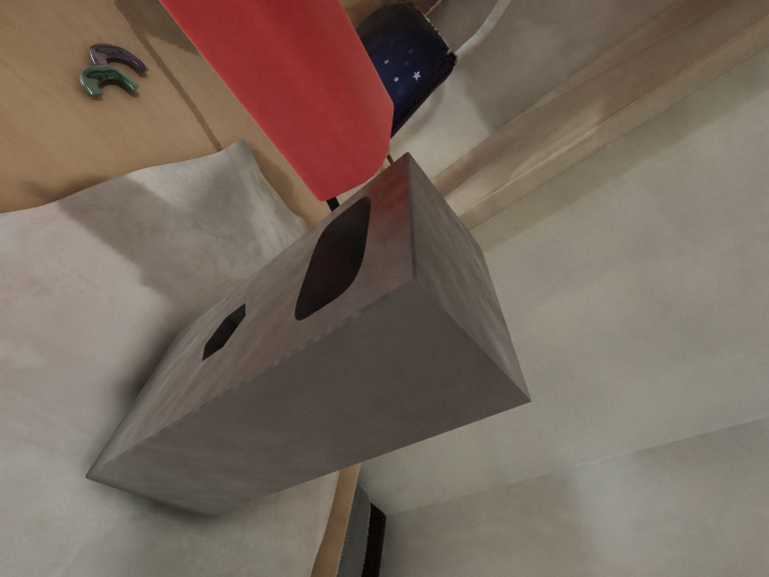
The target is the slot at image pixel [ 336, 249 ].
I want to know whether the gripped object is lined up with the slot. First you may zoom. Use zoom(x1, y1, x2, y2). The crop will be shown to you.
zoom(190, 0, 610, 420)
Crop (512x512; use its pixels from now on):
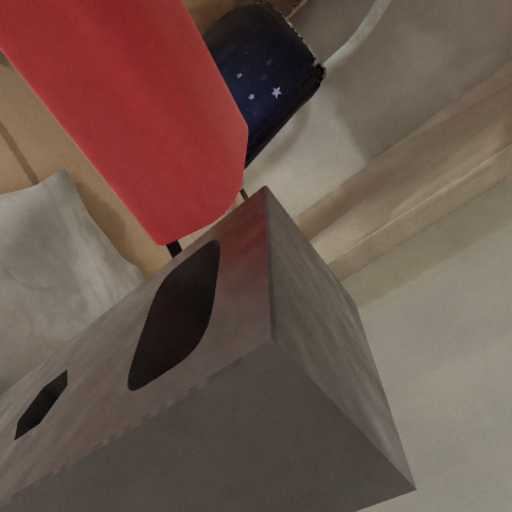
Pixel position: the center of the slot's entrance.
[177, 304]
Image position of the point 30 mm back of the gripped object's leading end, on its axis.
[108, 27]
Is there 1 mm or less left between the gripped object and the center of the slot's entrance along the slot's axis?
no
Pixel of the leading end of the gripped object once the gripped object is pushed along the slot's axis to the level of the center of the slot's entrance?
[238, 219]
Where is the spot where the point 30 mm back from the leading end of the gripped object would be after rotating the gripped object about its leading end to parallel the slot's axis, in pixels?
[92, 44]
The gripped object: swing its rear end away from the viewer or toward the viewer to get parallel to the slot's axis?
away
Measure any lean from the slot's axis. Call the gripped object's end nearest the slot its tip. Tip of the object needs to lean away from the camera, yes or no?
No
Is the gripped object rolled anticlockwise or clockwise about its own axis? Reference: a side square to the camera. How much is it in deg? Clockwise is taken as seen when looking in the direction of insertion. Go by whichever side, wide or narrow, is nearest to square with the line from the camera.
clockwise, 21 degrees
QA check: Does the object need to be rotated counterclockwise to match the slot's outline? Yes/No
Yes
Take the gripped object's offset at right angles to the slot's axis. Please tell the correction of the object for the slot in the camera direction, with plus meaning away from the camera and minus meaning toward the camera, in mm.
-13.0 mm
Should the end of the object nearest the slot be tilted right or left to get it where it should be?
right
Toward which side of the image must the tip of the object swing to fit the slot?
Right
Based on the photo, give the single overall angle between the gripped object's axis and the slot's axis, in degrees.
12 degrees
